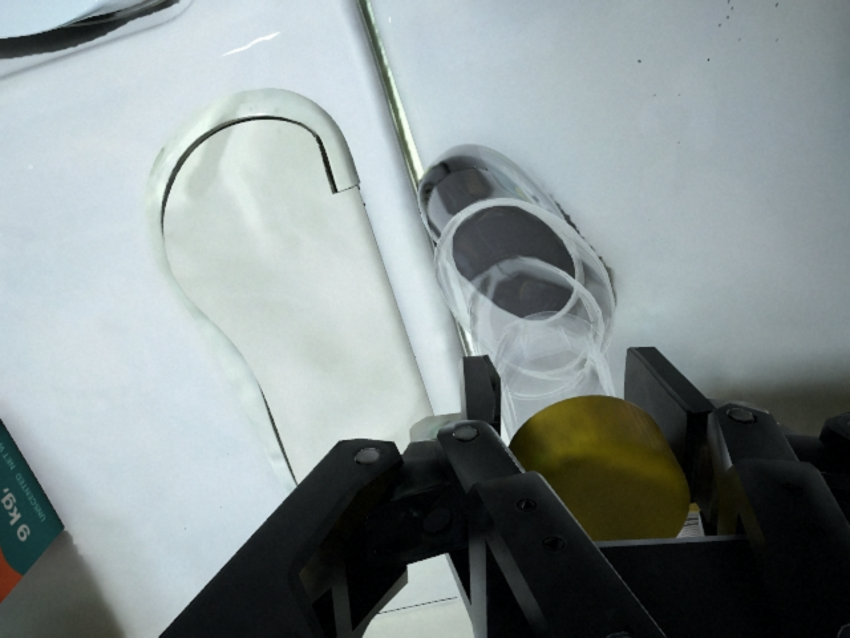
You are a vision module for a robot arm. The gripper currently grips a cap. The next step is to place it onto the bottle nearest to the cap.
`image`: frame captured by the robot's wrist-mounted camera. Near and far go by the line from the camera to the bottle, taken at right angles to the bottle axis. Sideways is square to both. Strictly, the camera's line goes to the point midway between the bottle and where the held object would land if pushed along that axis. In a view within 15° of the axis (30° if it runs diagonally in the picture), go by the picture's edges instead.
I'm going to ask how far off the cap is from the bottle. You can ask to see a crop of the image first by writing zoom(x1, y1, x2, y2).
zoom(420, 270, 720, 570)
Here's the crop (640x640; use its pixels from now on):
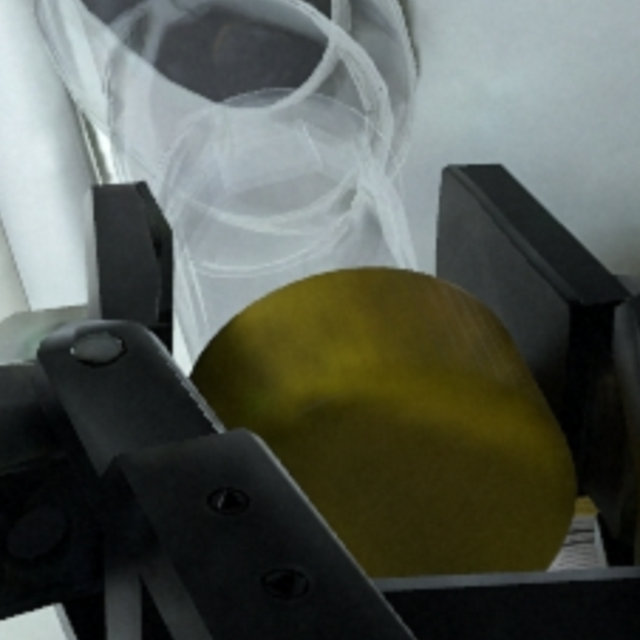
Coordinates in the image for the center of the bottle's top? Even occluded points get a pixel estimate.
(298, 273)
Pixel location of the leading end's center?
(349, 408)
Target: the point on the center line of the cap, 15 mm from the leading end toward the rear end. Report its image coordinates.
(388, 513)
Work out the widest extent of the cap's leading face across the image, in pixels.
347 px
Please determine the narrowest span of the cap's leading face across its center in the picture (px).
266 px
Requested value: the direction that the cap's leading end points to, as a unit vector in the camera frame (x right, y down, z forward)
[-0.02, -0.45, 0.89]
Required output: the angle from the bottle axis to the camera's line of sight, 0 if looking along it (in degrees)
29°
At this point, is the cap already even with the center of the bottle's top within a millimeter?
No
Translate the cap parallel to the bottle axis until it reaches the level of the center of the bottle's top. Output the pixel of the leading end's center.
(303, 284)
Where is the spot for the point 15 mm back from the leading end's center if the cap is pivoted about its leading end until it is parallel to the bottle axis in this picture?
(382, 498)
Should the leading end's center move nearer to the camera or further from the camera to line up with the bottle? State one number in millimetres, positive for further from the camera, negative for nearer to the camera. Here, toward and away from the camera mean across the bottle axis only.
-2
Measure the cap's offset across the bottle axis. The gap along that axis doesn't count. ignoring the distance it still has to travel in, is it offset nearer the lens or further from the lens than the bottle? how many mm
further from the lens, 2 mm
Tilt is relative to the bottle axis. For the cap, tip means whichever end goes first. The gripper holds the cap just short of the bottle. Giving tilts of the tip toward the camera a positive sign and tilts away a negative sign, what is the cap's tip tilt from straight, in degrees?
+7°
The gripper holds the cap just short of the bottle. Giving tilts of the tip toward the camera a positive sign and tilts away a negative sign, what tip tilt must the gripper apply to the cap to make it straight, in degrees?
-7°
